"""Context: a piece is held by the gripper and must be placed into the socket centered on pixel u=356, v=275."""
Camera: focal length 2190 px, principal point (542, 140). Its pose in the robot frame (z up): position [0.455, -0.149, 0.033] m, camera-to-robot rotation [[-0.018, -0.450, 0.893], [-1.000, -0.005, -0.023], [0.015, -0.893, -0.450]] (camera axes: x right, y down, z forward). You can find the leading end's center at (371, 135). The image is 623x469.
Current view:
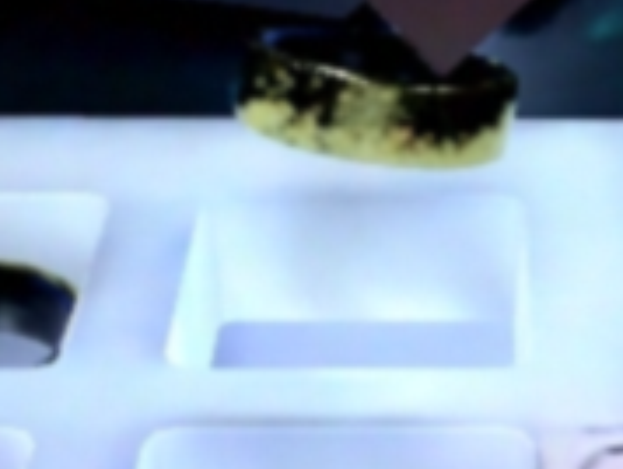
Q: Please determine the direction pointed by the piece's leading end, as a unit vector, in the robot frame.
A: [-0.25, 0.15, -0.96]
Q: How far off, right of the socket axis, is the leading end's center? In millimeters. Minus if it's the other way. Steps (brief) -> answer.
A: Leading end at (371, 135), socket at (356, 275)
Gap along the axis ≈ 5.9 mm
Pushed straight in, it lands at (372, 196)
Its miss has a component of 18.2 px right
Scale that way ≈ 11.97 px/mm
Offset = 18.2 / 11.97 = 1.5 mm
Answer: 1.5
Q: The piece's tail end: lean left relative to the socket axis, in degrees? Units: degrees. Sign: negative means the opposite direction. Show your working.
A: Leading end at (371, 135)
10 mm back along its center line: (388, 21)
If it were straight, that would be at (368, 28)
The difference has a component of 20.1 px right
At about 11.95 px/mm, that's 20.1 / 11.95 = 1.7 mm
Its tail end leans asin(1.7 / 10) = 10° that way, so its leading end points left
Answer: -10
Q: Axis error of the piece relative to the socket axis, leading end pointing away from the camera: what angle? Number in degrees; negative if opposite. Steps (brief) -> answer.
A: If it were straight, the piece would be seen about 63° from end-on
It's seen about 78° from end-on
Its tail end leans 78 - 63 = 15° farther from the camera, so its leading end points closer to the camera
Answer: -15
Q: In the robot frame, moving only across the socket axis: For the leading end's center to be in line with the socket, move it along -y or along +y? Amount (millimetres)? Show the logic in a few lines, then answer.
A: Move right ≈ -1.5 mm, along [0.07, -1.00, 0.00]
Move farther from the camera ≈ -13.5 mm, along [1.00, 0.07, 0.00]
y: -1.5 × -1.0 + -13.5 × 0.07 = 0.6 mm
Answer: 0.6 mm +y
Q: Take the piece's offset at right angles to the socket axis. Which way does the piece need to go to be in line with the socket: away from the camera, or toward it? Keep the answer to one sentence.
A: It needs to go toward the camera.
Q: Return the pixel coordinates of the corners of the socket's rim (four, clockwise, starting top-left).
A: (206, 195), (521, 196), (527, 366), (165, 366)
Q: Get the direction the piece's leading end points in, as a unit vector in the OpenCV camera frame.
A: [-0.16, 0.97, 0.20]
